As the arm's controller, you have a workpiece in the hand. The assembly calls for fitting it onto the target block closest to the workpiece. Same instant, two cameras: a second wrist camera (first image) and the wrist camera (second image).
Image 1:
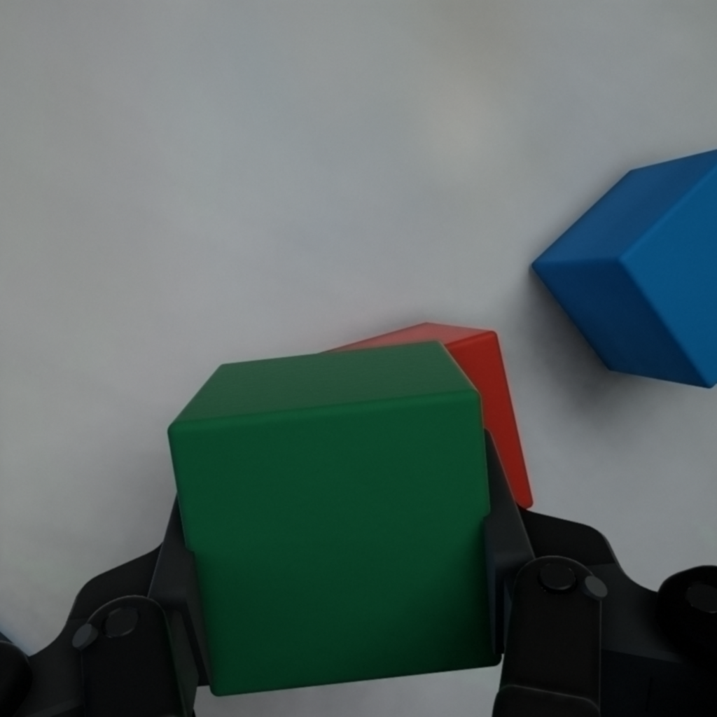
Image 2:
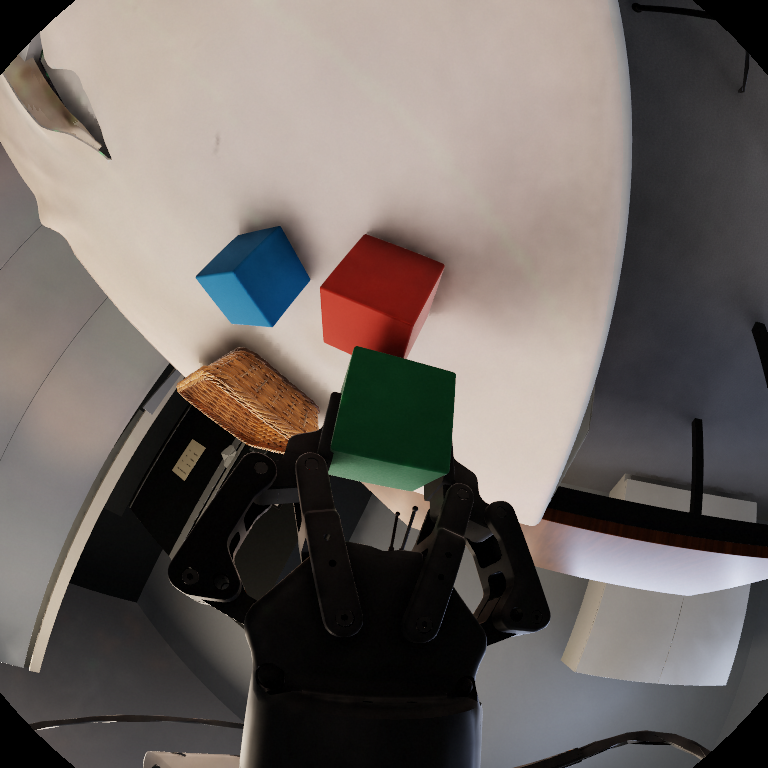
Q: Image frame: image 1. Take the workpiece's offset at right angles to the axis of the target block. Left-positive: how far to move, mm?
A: -26.9 mm
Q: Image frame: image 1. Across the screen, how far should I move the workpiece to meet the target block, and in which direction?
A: 26.9 mm to the right
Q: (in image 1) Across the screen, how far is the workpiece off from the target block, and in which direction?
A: 26.9 mm to the left
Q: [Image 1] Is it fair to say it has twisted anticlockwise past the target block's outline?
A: No
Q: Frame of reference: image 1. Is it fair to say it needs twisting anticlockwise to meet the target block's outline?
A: Yes
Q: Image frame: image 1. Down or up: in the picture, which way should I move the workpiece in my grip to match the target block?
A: down
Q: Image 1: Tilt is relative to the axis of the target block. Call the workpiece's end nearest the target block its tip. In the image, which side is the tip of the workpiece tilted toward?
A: Right
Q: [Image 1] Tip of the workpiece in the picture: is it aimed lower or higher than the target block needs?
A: higher
